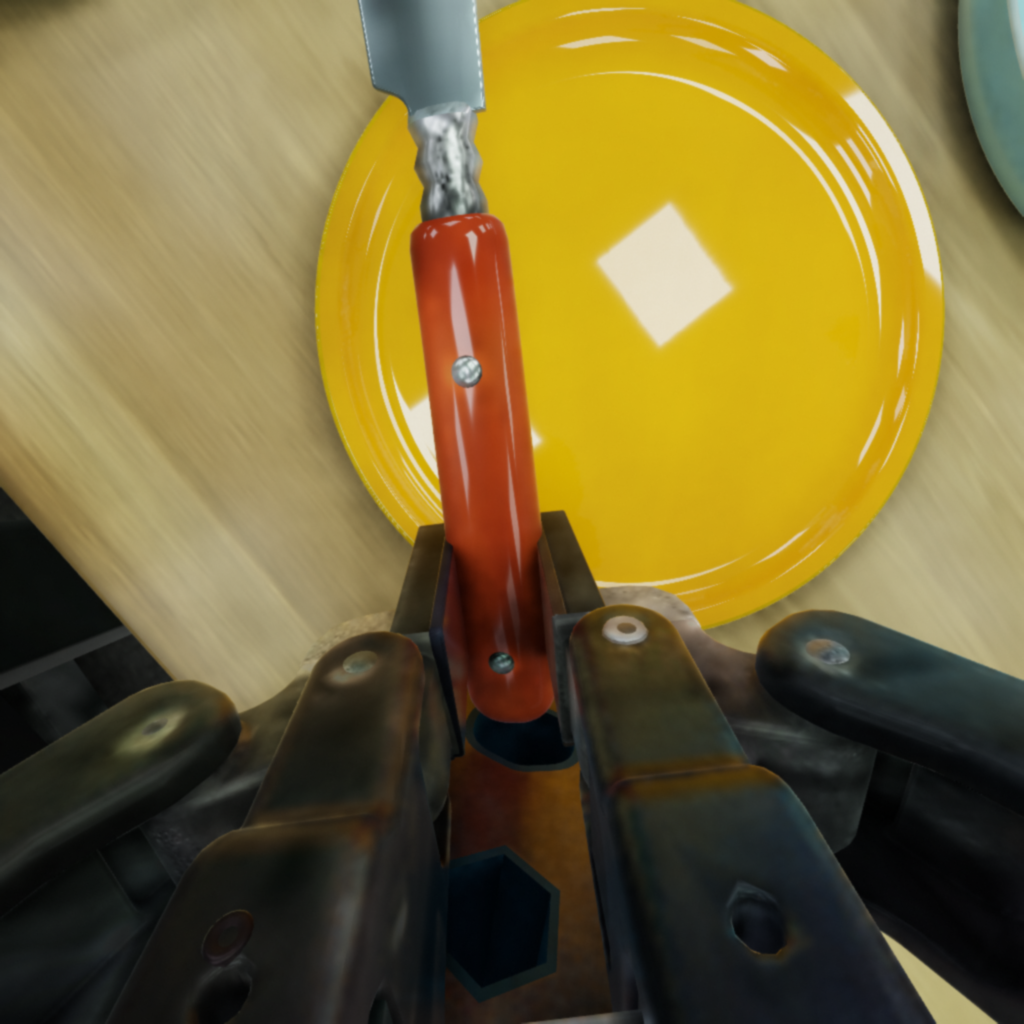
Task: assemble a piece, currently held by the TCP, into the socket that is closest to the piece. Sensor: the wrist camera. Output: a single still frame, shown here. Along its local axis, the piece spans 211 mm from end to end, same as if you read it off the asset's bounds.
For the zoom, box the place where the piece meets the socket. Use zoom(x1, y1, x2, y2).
zoom(390, 440, 750, 800)
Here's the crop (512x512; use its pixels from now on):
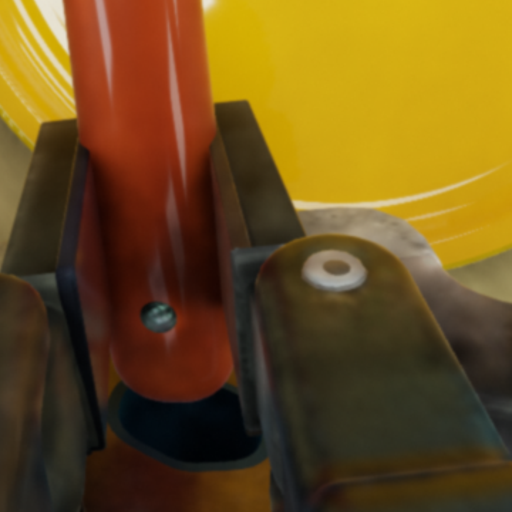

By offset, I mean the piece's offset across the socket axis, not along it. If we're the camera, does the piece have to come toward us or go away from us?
toward us

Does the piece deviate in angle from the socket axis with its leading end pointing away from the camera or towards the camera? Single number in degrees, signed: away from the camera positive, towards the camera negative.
4

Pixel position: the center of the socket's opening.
[190, 416]

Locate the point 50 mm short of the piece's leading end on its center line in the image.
[135, 45]

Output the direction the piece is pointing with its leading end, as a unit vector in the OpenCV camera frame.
[0.10, 0.94, 0.32]

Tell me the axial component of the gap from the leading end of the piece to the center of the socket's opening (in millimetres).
2.2 mm

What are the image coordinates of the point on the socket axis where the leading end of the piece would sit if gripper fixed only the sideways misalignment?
[193, 402]

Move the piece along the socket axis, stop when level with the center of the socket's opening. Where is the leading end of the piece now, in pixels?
[177, 403]

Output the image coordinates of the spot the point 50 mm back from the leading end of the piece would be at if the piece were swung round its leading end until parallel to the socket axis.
[232, 42]
